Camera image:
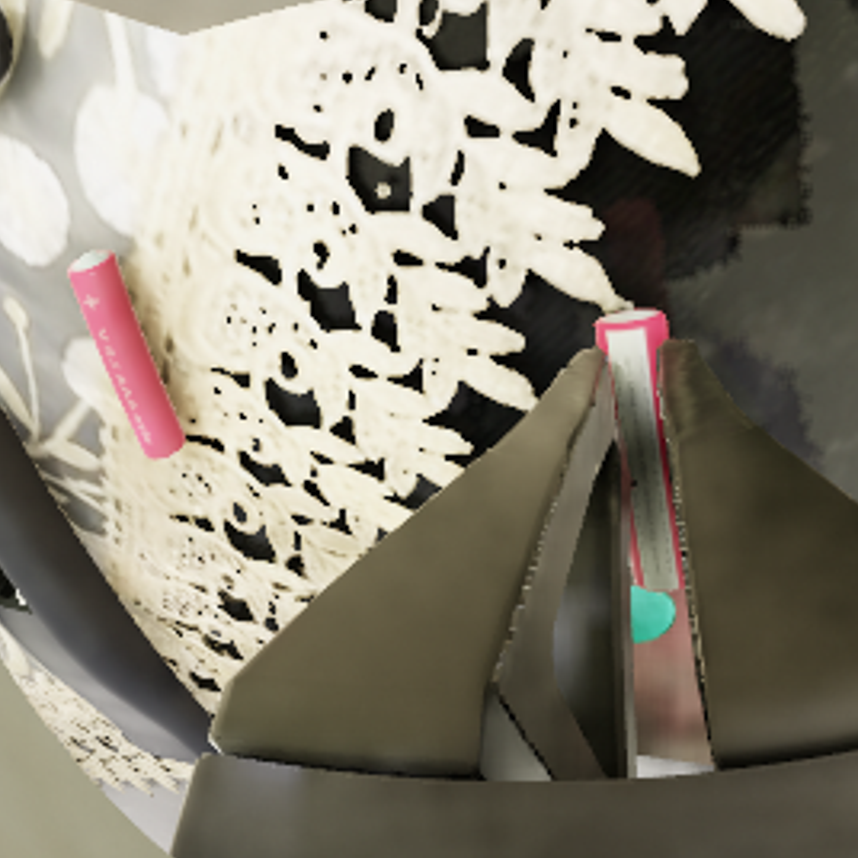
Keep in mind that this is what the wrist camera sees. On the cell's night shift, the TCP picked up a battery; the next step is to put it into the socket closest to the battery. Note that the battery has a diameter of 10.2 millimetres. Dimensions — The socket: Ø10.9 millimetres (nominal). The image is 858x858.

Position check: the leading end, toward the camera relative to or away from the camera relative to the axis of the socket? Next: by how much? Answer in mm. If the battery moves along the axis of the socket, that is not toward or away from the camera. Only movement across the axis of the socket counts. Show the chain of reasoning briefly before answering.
Leading end at (667, 583), socket at (638, 613)
Gap along the axis ≈ 1.8 mm
Pushed straight in, it lands at (668, 590)
Its miss has a component of 18.1 px away from the camera
Scale that way ≈ 4.77 px/mm
Offset = 18.1 / 4.77 = 3.8 mm
Final answer: away, 3.8 mm
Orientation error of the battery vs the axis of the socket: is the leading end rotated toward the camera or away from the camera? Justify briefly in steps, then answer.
If it were straight, the battery would be seen about 40° from end-on
It's seen about 59° from end-on
Its rear end leans 59 - 40 = 19° away from the camera, so its leading end points toward the camera
Final answer: toward
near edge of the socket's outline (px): (642, 640)
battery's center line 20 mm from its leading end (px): (650, 471)
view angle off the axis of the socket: 38 deg
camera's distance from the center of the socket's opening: 12.5 cm
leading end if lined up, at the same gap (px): (637, 606)
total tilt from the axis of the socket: 20 deg
